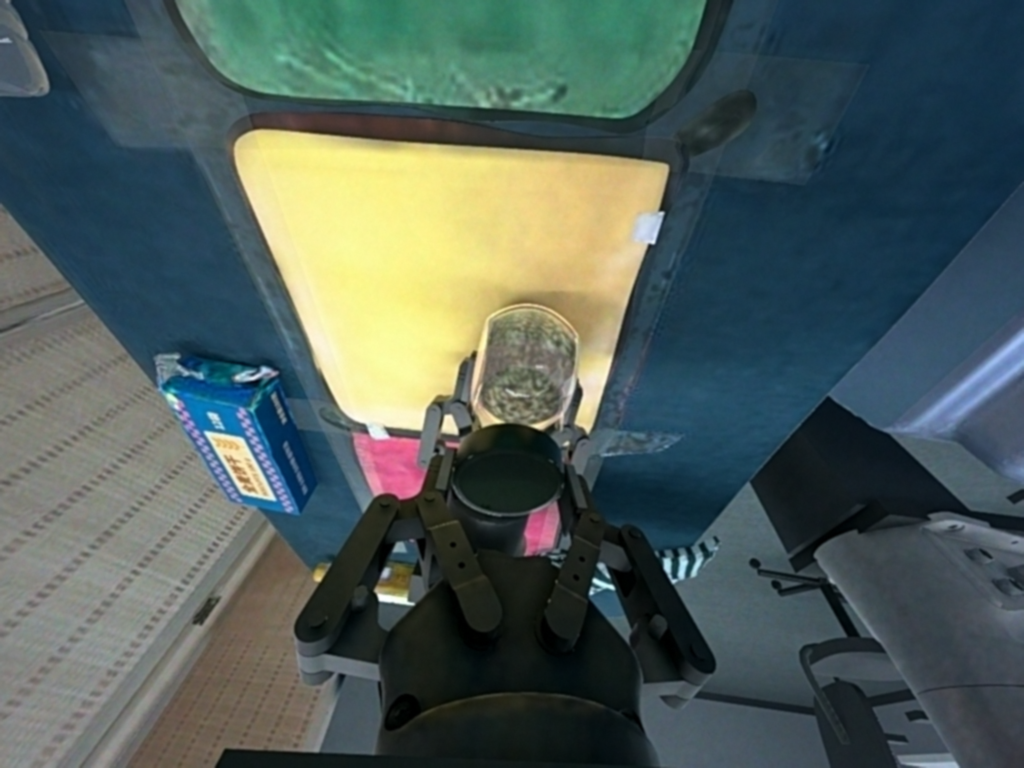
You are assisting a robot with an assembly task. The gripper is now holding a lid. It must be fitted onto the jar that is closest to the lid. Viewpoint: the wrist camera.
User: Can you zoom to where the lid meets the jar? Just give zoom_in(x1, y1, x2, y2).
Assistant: zoom_in(420, 350, 590, 520)
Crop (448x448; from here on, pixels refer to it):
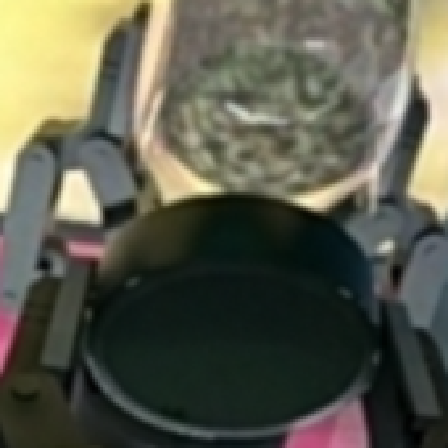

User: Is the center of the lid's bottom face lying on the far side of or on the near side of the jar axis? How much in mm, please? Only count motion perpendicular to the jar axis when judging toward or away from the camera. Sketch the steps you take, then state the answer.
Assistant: Leading end at (234, 291), jar at (260, 157)
Gap along the axis ≈ 35.1 mm
Pushed straight on, it lands at (249, 182)
Its miss has a component of 26.5 px to the far side
Scale that way ≈ 2.73 px/mm
Offset = 26.5 / 2.73 = 9.7 mm
So: far side, 9.7 mm

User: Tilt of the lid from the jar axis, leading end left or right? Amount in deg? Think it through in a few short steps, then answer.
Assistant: Leading end at (234, 291)
10 mm back along its center line: (233, 326)
If it were straight, that would be at (229, 327)
The difference has a component of 4.1 px right
At about 4.49 px/mm, that's 4.1 / 4.49 = 0.9 mm
Its rear end leans asin(0.9 / 10) = 5° that way, so its leading end points left
So: left, 5°

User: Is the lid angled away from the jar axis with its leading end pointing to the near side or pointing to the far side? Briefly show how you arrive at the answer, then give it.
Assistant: If it were straight, the lid would be seen about 53° from end-on
It's seen about 51° from end-on
Its rear end leans 53 - 51 = 2° to the near side, so its leading end points to the far side
So: far side

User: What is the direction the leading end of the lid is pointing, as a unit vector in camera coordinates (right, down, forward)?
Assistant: [0.01, -0.60, 0.80]

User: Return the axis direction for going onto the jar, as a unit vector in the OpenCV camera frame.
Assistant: [0.11, -0.63, 0.77]

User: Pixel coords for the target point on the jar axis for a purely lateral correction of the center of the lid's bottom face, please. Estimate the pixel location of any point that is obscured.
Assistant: (246, 266)
